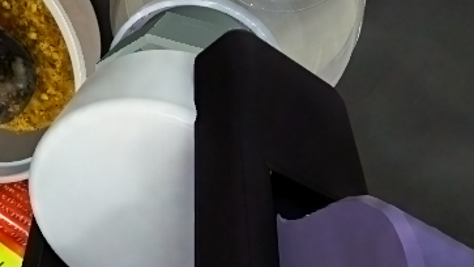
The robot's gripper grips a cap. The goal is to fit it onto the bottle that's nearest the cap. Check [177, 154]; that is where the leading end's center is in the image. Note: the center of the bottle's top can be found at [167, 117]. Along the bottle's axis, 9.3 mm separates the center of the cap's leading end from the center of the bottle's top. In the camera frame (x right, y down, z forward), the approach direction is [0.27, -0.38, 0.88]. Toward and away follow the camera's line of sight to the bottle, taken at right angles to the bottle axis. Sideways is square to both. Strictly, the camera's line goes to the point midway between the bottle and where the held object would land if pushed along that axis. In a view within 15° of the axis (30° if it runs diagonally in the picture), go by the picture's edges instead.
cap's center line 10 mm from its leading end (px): [157, 199]
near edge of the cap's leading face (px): [230, 65]
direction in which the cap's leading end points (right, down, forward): [0.23, -0.41, 0.88]
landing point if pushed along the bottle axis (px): [194, 121]
